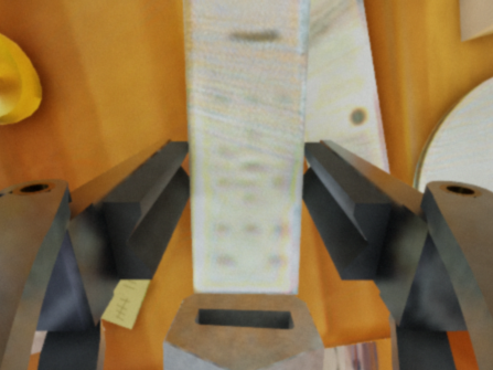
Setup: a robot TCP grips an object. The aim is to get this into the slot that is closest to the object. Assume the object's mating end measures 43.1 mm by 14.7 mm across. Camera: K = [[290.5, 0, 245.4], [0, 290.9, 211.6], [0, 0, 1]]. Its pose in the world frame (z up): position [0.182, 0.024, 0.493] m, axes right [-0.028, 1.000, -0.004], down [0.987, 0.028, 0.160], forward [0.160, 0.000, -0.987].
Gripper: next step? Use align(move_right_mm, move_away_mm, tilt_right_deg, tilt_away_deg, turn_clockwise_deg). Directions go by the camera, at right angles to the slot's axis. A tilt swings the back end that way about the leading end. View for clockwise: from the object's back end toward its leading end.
align(-0.1, 8.0, 1, 0, 0)
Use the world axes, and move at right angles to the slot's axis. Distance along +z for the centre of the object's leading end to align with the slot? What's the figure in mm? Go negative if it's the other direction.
-8.0
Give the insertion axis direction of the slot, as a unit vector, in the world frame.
[1.00, 0.00, 0.00]
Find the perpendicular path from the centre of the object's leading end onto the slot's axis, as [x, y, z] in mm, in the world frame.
[0.0, -0.1, -8.0]
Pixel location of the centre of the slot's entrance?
[244, 318]
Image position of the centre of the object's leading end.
[245, 289]
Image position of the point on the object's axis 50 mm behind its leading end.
[246, 169]
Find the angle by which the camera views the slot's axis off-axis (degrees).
61°
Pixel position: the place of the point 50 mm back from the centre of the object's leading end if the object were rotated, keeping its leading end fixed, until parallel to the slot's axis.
[248, 169]
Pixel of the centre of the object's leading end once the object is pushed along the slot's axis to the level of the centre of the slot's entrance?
[244, 328]
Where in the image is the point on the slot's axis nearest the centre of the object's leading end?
[245, 281]
